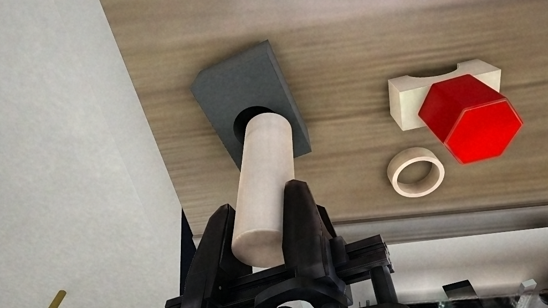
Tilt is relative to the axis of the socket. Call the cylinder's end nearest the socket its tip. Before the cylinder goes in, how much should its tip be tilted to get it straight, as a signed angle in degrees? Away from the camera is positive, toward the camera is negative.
+9°
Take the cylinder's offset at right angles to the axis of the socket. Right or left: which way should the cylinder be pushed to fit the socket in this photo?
It should be pushed to the left.
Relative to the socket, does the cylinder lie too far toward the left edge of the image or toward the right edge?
It lies too far toward the right edge.
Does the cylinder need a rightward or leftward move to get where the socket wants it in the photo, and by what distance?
Leftward, 7.2 mm
